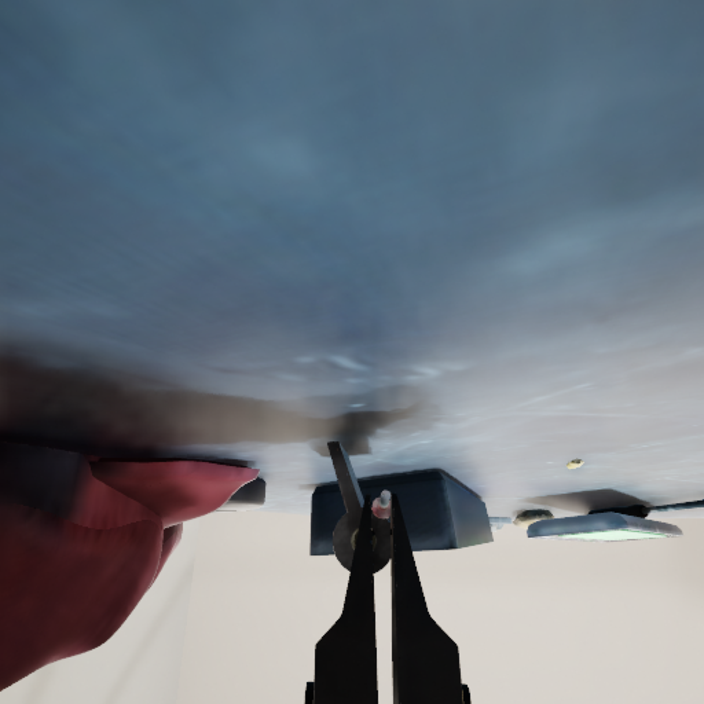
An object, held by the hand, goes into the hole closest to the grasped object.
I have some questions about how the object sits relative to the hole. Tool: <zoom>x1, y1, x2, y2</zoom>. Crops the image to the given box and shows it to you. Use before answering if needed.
<zoom>280, 440, 420, 580</zoom>
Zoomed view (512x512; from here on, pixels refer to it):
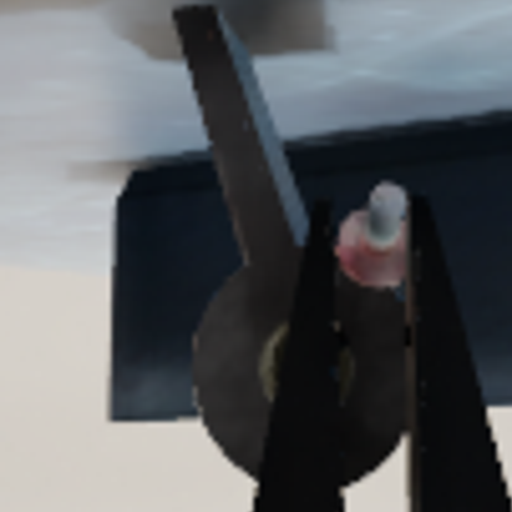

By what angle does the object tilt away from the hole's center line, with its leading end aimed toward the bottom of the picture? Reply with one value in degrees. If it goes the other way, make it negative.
17.5

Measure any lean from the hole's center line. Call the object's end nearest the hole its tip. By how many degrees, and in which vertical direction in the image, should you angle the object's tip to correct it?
17.5° up

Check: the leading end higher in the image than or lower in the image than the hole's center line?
Higher

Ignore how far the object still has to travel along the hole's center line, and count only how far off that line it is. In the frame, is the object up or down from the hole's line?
It's up from the line in the frame.

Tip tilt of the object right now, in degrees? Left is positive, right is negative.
+7.7°
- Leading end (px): [374, 255]
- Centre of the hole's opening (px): [306, 367]
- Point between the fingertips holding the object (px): [378, 173]

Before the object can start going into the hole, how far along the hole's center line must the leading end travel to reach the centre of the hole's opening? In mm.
Hard to tell from nearly end-on: roughly 0 to 13 mm. A side view would settle it.
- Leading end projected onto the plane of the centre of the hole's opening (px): [375, 257]
